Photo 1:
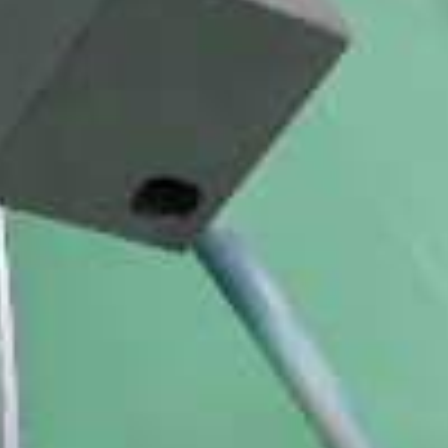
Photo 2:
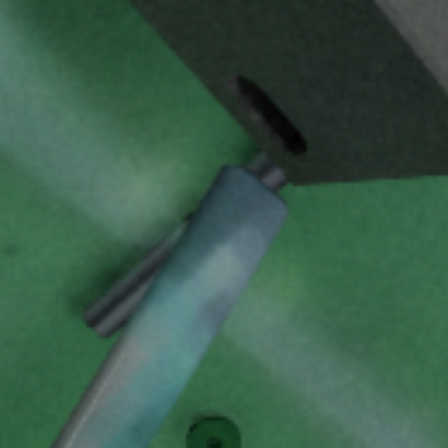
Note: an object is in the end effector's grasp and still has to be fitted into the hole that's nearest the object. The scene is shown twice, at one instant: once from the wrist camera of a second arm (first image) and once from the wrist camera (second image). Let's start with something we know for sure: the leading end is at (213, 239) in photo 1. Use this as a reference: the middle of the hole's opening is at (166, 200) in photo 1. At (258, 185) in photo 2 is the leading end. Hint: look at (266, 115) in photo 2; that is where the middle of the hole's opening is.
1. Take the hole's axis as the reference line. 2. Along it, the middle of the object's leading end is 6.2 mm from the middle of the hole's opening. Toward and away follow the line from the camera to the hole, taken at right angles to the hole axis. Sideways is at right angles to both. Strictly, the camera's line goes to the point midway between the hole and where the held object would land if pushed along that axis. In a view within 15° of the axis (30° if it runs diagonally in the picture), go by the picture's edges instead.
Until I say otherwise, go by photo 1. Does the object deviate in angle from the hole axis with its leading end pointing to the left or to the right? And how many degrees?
Left, 6 degrees

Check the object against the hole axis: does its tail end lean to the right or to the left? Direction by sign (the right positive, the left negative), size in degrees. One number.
6

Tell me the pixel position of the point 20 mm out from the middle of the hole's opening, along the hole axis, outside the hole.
(239, 331)

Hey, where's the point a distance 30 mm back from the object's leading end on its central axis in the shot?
(348, 441)

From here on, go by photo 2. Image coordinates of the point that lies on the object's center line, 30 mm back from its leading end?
(111, 427)

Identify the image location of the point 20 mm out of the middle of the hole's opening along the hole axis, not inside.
(147, 260)

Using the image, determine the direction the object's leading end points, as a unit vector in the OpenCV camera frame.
[0.52, -0.85, 0.04]

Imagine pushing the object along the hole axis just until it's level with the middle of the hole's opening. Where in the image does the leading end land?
(294, 141)

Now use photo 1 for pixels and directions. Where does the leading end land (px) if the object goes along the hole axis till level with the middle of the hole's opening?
(190, 200)
